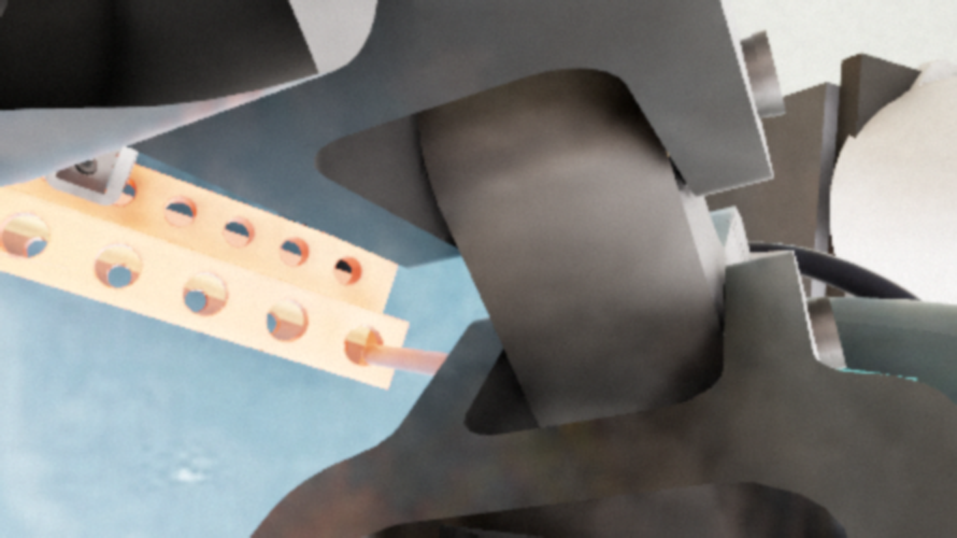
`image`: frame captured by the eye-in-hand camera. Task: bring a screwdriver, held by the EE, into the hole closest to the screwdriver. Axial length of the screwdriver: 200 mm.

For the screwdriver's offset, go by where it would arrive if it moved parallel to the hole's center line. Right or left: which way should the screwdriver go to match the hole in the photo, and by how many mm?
Right, 4 mm
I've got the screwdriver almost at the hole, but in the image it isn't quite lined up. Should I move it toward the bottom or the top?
top
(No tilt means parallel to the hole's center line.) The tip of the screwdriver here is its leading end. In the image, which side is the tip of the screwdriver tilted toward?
Left
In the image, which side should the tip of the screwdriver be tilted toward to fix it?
Right
